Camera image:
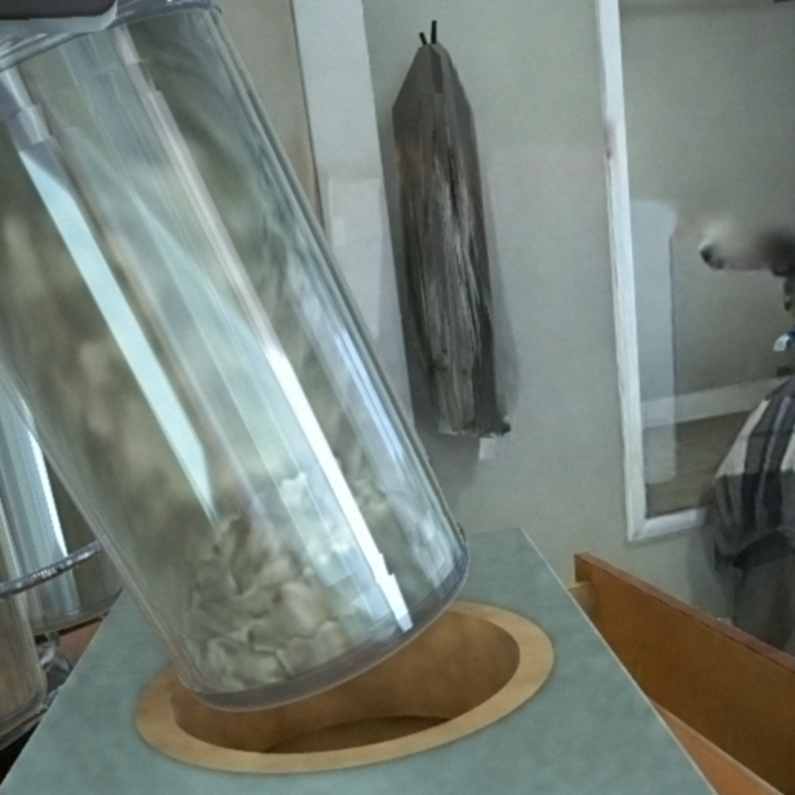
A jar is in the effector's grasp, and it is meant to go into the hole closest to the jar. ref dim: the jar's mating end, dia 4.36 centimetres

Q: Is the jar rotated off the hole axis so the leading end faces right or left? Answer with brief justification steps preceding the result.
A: Leading end at (335, 623)
50 mm back along its center line: (153, 286)
If it were straight, that would be at (275, 250)
The difference has a component of 125.3 px left
At about 8.2 px/mm, that's 125.3 / 8.2 = 15.3 mm
Its upper end leans asin(15.3 / 50) = 18° that way, so its leading end points right
Answer: Right

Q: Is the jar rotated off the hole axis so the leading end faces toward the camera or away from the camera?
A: Away
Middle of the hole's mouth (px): (346, 669)
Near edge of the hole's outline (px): (359, 747)
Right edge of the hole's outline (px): (516, 641)
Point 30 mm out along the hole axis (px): (313, 462)
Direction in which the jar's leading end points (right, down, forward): [0.41, 0.84, 0.36]
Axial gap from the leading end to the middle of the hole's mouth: 7.1 mm
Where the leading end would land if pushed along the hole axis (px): (342, 670)
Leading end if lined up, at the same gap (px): (339, 623)
